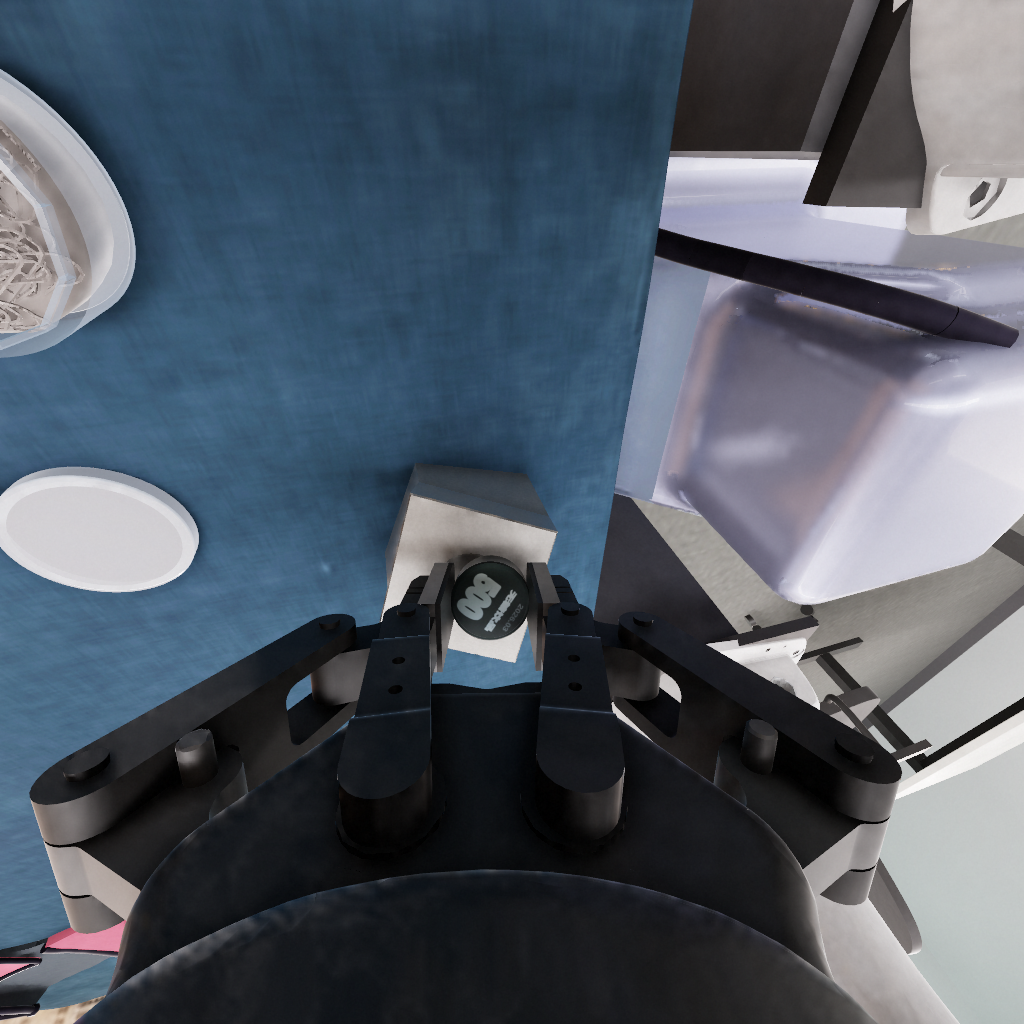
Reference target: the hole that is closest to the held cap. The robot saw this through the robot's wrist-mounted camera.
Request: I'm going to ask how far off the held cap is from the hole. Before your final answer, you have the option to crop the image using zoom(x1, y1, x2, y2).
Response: zoom(370, 450, 580, 660)
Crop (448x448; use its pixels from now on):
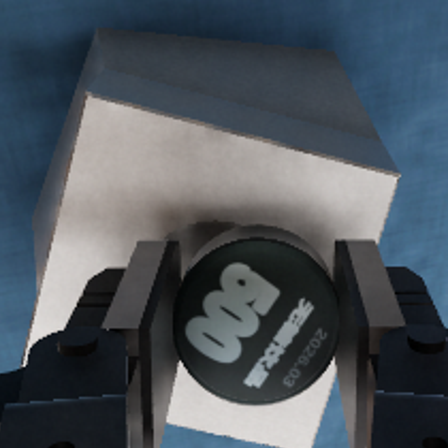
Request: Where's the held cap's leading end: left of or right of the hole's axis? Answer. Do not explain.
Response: Right
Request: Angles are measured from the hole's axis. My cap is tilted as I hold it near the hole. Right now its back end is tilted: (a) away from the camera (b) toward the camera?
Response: b
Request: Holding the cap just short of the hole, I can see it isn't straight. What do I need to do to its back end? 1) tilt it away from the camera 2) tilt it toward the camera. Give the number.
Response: 1
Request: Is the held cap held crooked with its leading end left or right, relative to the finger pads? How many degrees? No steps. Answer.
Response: 0°
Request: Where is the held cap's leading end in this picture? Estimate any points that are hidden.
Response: (257, 301)
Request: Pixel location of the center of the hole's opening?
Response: (214, 295)
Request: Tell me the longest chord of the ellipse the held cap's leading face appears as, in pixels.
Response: 156 px
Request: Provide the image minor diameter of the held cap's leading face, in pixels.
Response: 152 px
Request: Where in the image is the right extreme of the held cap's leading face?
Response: (335, 302)
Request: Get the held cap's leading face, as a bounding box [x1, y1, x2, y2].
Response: [179, 224, 335, 378]
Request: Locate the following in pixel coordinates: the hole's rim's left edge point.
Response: (134, 295)
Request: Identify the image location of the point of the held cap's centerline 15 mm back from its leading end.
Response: (257, 323)
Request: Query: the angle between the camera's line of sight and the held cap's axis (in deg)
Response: 13°
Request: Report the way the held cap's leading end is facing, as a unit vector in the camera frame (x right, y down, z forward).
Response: [-0.04, -0.05, 1.00]
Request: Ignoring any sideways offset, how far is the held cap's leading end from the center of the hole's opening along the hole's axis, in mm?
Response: 3 mm
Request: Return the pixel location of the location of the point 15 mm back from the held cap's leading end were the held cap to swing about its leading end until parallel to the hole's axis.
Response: (259, 340)
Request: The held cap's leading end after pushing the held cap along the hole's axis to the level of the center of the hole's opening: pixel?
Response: (257, 294)
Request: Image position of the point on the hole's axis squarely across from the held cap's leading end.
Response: (214, 303)
